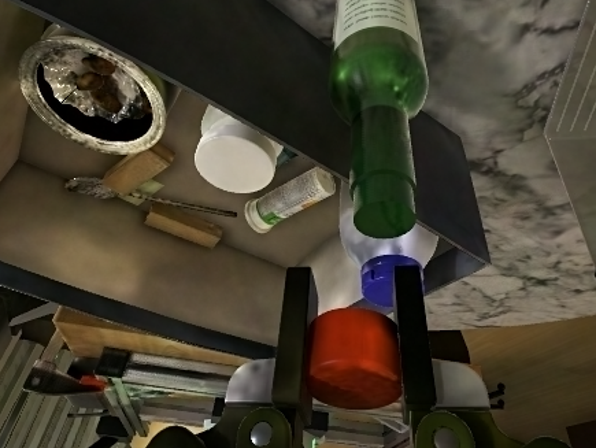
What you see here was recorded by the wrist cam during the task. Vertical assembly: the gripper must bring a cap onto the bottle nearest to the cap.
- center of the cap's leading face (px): [354, 334]
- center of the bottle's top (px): [384, 221]
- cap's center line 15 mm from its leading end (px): [353, 388]
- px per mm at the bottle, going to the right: 2.8
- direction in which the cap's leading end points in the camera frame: [0.08, -0.64, 0.77]
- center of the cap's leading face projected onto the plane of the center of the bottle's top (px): [355, 205]
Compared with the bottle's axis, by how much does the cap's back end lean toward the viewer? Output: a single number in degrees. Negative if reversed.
8
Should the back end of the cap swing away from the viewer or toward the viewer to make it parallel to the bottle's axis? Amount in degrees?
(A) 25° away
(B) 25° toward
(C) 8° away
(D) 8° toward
C
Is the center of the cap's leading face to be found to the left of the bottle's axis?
yes
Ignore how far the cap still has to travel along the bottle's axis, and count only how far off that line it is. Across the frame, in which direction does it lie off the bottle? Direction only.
left
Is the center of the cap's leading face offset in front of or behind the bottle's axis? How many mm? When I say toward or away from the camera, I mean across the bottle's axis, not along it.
in front, 9 mm
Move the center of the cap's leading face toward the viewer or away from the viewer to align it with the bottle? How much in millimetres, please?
away, 9 mm
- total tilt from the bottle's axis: 8°
